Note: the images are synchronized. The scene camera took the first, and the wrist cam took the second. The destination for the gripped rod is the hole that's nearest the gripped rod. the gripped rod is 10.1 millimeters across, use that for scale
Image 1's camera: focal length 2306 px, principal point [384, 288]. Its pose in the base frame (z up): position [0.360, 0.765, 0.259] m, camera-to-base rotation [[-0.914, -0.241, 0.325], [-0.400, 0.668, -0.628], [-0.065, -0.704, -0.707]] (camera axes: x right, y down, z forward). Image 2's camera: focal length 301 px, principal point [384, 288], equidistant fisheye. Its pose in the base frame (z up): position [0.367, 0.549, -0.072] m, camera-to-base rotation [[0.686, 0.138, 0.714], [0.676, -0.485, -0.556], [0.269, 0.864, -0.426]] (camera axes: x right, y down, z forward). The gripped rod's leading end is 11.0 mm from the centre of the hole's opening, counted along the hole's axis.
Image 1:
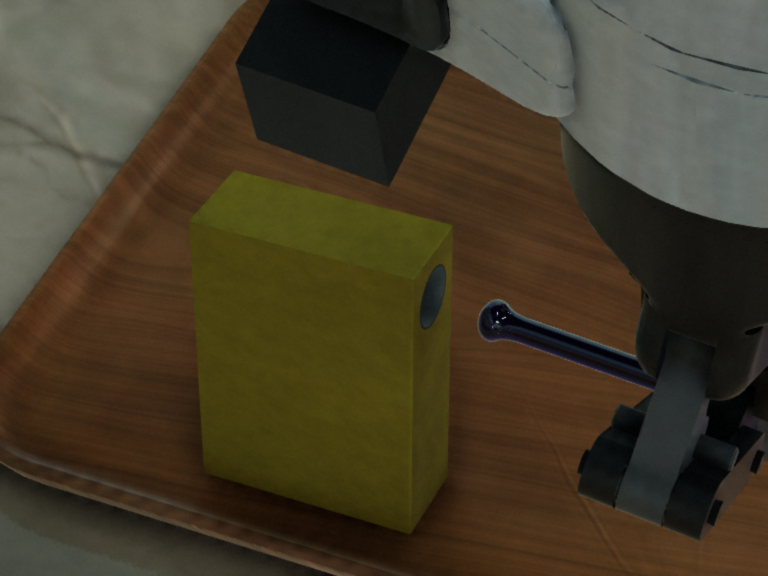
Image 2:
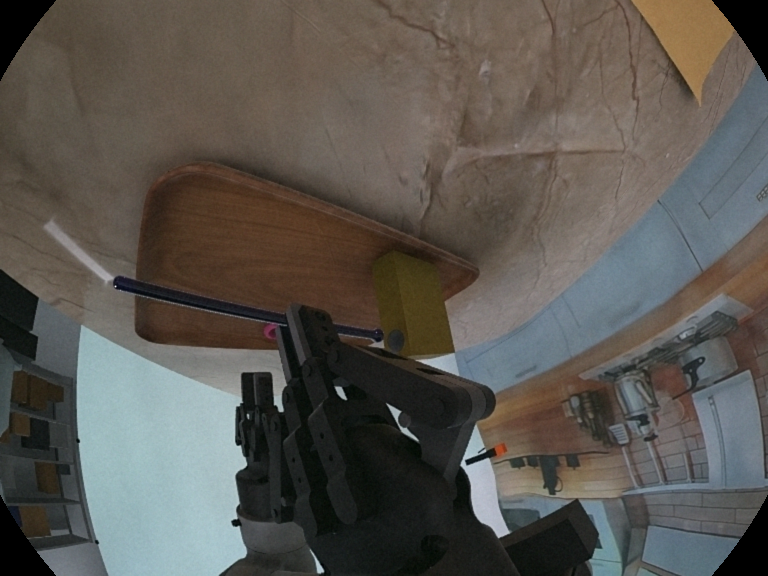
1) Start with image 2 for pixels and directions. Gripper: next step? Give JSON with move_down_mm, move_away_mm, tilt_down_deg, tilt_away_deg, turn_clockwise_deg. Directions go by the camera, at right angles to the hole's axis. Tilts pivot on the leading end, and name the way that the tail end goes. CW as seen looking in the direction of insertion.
{"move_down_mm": 3.1, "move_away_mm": -3.4, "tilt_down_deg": 5, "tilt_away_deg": 1, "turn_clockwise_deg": 0}
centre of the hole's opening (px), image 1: [433, 296]
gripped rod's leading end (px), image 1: [480, 315]
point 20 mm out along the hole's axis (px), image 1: [512, 317]
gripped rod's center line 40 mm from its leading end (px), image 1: [638, 371]
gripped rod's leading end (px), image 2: [381, 336]
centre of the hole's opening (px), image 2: [395, 340]
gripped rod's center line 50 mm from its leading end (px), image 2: [321, 326]
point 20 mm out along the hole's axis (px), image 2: [375, 340]
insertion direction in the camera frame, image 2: [0.69, 0.14, 0.71]
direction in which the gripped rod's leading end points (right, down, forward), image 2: [0.67, 0.22, 0.71]
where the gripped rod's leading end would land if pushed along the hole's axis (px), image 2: [392, 336]
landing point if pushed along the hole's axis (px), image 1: [437, 303]

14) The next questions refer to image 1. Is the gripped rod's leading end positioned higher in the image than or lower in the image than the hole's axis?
lower

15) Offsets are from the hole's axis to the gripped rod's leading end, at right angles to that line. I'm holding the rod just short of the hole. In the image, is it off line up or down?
down

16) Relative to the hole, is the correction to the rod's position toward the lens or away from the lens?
Toward the lens

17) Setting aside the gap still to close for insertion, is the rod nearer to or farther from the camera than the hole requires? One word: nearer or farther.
farther

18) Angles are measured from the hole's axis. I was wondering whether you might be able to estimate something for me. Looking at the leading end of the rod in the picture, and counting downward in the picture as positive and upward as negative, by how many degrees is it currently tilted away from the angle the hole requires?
-4°

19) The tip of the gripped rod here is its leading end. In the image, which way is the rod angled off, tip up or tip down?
Tip up
